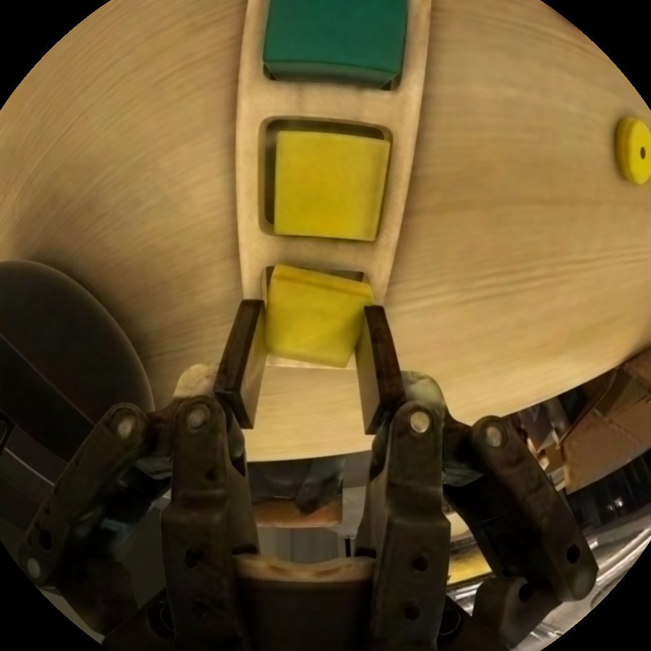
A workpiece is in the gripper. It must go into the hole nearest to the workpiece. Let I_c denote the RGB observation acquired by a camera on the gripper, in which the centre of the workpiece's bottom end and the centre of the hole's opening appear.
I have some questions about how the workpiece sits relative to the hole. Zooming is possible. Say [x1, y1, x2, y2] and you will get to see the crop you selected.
[210, 150, 450, 390]
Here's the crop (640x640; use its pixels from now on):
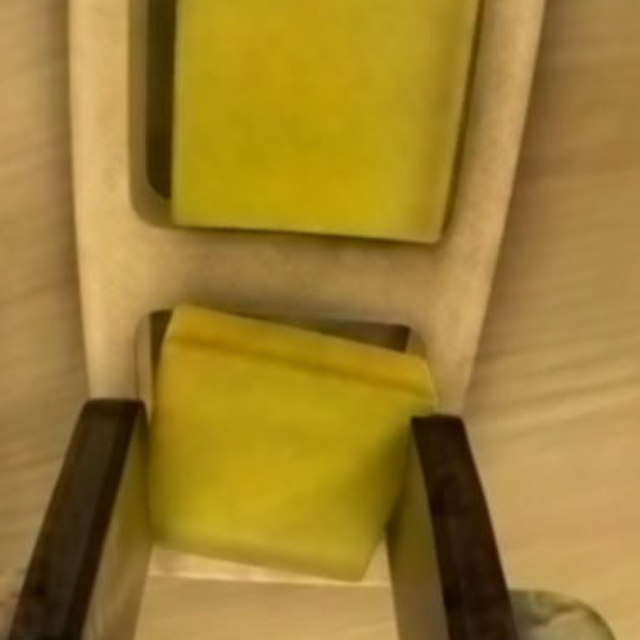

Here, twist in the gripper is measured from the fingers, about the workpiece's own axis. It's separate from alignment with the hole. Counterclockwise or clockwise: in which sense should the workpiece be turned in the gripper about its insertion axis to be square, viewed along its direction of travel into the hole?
Counterclockwise

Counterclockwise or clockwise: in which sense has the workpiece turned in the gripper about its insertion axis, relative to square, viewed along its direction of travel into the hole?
Clockwise

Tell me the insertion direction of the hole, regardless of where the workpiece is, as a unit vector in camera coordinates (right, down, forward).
[-0.02, -0.62, 0.79]

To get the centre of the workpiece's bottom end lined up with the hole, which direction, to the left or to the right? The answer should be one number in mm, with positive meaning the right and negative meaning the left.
-0.3

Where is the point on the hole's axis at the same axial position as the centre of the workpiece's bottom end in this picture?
[273, 458]

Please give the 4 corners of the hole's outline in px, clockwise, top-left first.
[132, 309], [430, 327], [387, 541], [147, 529]

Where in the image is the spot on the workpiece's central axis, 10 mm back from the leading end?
[274, 475]

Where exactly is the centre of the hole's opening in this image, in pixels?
[273, 437]

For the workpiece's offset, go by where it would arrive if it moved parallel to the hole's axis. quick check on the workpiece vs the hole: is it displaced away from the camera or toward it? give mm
toward the camera, 4.8 mm

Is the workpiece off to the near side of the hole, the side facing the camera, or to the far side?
near

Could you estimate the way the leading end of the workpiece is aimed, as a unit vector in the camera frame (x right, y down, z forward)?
[-0.01, -0.60, 0.80]

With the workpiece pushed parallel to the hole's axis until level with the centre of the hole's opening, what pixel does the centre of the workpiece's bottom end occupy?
[276, 410]

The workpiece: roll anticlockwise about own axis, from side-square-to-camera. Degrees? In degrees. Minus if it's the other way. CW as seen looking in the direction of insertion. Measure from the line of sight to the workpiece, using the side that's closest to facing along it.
-10

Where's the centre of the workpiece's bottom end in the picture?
[276, 430]

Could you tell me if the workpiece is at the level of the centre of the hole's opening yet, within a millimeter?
no

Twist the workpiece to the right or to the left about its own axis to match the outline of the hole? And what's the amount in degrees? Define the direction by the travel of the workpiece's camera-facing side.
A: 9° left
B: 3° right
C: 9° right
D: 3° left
A

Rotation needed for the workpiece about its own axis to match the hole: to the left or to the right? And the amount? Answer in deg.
9° left

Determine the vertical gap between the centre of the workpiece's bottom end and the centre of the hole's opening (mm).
5.0

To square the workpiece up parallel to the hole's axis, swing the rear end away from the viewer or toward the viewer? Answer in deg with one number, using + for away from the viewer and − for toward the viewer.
1

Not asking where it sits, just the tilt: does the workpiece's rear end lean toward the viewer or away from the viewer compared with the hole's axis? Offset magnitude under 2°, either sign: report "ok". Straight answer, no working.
ok
